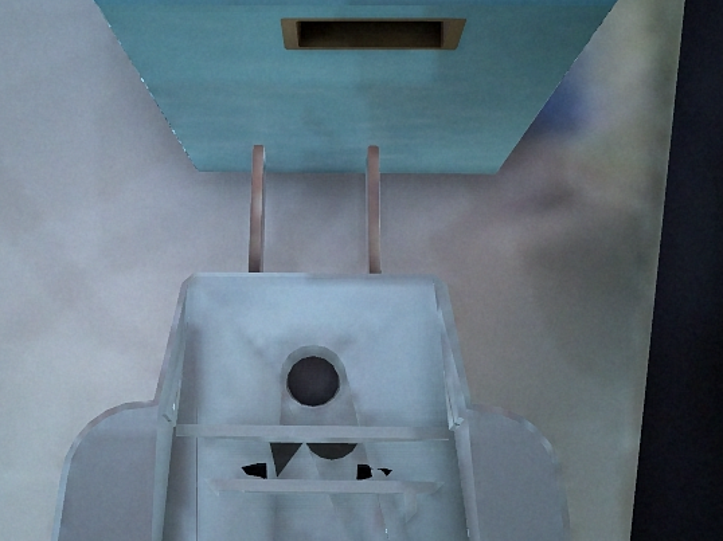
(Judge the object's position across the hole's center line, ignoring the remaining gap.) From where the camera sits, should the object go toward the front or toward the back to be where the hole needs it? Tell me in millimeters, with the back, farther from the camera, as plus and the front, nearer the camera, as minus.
-5.3 mm
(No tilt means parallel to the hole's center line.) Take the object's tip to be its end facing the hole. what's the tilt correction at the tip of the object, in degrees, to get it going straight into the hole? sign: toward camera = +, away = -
+12°
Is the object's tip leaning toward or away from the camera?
It's leaning away from the camera.
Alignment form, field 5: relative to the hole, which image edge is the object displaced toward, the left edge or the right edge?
Left edge
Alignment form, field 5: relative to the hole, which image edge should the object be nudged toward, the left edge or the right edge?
Right edge
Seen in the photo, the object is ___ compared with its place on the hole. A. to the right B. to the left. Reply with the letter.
B
